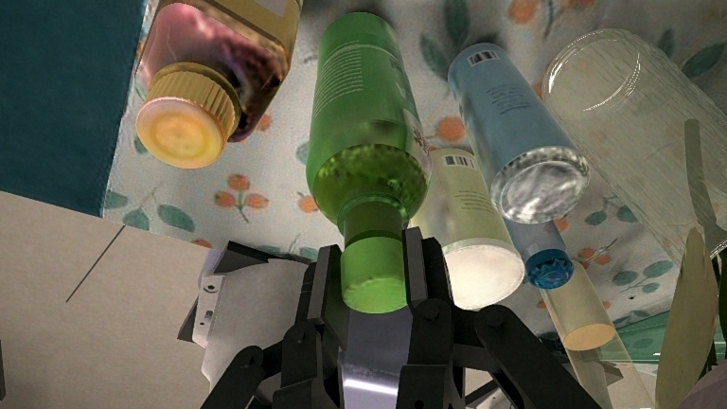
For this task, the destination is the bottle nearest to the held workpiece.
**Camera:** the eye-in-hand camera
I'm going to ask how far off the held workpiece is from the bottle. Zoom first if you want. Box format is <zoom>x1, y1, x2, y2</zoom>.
<zoom>330, 200, 460, 330</zoom>
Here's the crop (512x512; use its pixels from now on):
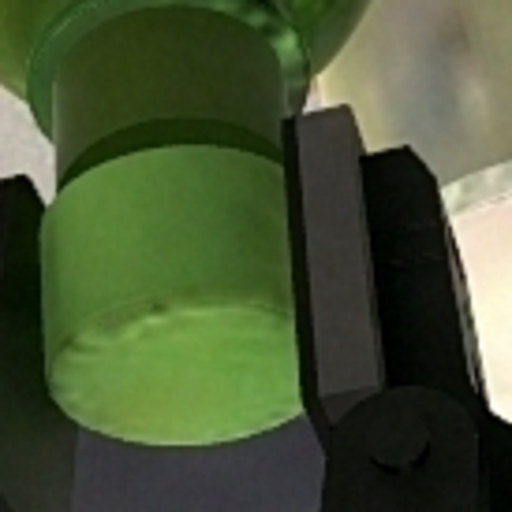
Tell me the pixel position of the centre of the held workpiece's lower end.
(180, 228)
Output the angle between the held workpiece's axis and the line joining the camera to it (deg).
55.7
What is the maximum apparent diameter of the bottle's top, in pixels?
245
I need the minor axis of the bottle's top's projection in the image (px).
161
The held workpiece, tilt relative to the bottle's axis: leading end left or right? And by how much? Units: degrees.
0.3° left
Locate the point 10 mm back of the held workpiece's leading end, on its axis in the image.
(187, 311)
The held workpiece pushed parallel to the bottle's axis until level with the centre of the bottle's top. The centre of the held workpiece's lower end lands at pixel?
(177, 202)
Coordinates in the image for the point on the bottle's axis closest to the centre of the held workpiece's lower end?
(180, 229)
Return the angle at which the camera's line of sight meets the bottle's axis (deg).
48.7
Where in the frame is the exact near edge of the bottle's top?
(171, 117)
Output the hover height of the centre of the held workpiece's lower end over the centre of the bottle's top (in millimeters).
3.7
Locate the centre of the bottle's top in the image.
(178, 202)
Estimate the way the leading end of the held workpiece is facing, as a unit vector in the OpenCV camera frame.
[-0.05, -0.75, 0.66]
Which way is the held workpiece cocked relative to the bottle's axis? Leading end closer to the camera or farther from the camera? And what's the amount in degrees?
6.2° closer
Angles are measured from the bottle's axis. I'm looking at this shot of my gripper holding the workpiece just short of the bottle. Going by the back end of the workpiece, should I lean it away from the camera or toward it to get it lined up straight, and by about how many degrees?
Toward the camera, 6.2°
